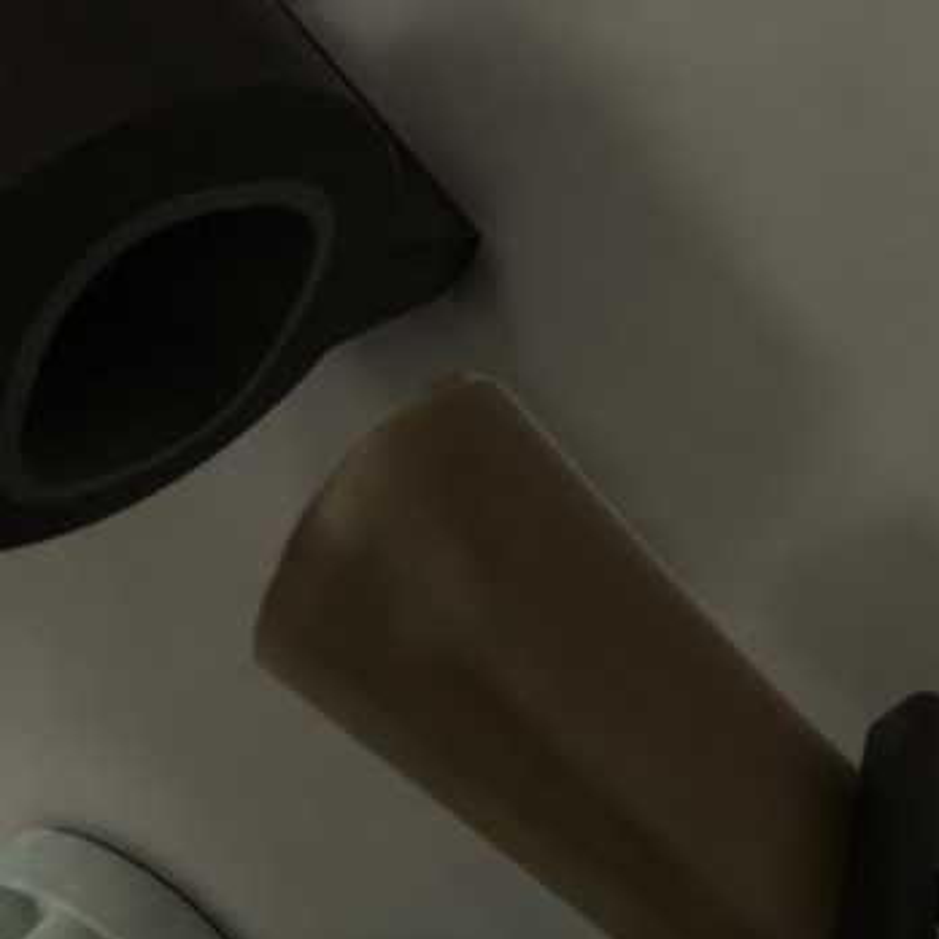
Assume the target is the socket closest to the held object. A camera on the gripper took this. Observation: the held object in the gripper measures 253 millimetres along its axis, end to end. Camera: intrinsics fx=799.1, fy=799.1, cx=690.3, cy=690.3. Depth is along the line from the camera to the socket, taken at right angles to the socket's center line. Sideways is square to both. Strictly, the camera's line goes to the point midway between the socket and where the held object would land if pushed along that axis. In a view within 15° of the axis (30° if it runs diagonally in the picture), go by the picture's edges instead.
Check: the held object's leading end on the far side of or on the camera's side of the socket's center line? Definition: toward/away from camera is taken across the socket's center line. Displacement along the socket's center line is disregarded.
camera's side
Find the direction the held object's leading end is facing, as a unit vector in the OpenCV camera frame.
[-0.73, -0.67, -0.14]
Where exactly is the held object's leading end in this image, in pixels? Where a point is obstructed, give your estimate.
(362, 513)
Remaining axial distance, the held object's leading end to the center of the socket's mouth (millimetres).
25.0 mm
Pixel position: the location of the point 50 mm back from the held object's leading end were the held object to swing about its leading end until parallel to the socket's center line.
(732, 886)
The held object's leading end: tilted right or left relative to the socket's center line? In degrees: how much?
left, 4 degrees
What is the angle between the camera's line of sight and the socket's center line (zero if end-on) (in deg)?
67 degrees
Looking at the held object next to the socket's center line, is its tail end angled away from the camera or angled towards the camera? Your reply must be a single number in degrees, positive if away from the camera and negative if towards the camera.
-6
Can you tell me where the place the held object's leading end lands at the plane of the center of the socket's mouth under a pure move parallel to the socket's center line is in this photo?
(125, 275)
